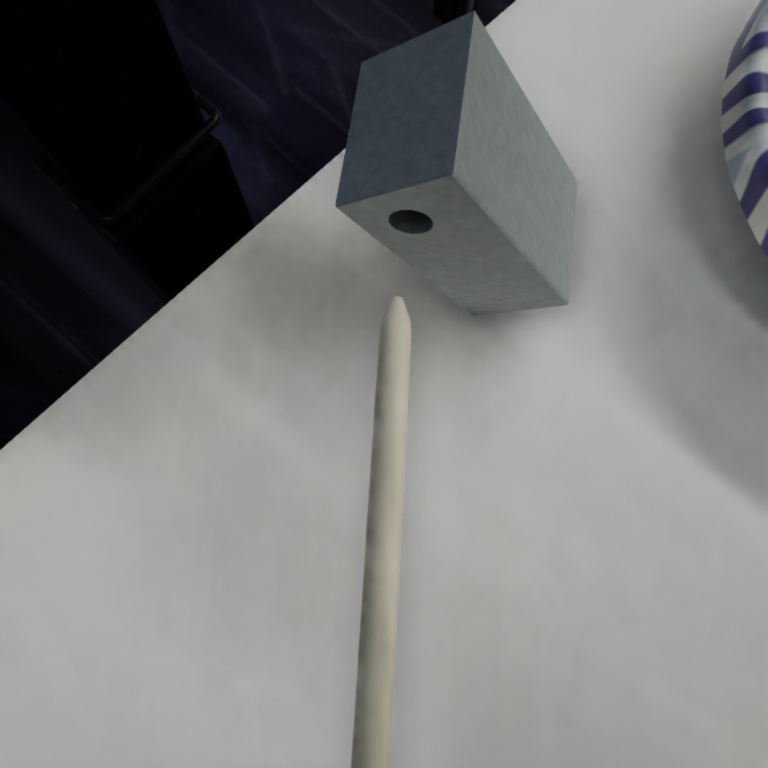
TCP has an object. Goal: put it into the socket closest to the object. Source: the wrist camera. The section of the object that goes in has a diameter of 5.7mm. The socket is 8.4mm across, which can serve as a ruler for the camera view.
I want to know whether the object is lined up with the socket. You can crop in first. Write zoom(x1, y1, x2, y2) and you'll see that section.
zoom(270, 180, 570, 480)
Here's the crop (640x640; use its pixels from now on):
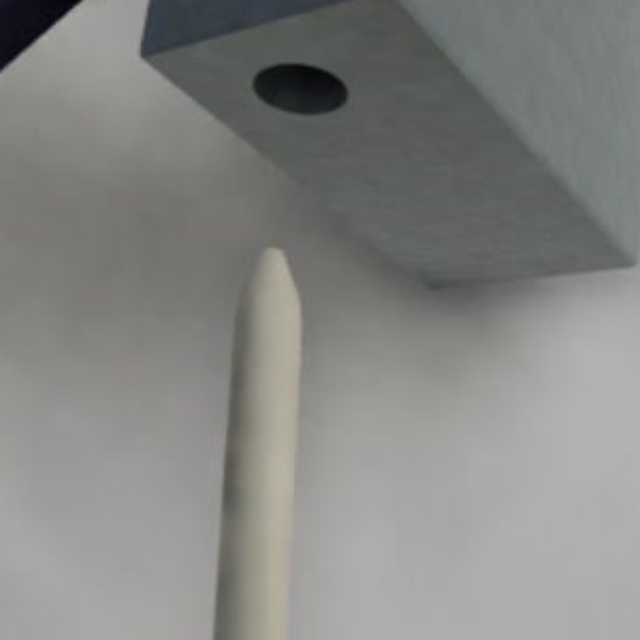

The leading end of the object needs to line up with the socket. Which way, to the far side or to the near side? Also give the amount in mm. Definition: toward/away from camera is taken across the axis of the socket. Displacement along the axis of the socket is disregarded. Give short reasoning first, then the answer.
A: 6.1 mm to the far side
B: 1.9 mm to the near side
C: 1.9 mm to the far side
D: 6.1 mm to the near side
Leading end at (271,252), socket at (300,90)
Gap along the axis ≈ 16.4 mm
Pushed straight in, it lands at (297,78)
Its miss has a component of 11.0 px to the near side
Scale that way ≈ 5.93 px/mm
Offset = 11.0 / 5.93 = 1.9 mm
Answer: C

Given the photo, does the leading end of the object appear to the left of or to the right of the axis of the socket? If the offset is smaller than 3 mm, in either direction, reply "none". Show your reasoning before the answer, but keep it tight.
Leading end at (271,252), socket at (300,90)
Gap along the axis ≈ 16.4 mm
Pushed straight in, it lands at (297,78)
Its miss has a component of 4.3 px left
Scale that way ≈ 11.41 px/mm
Offset = 4.3 / 11.41 = 0.4 mm
Answer: none
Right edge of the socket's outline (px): (347,97)
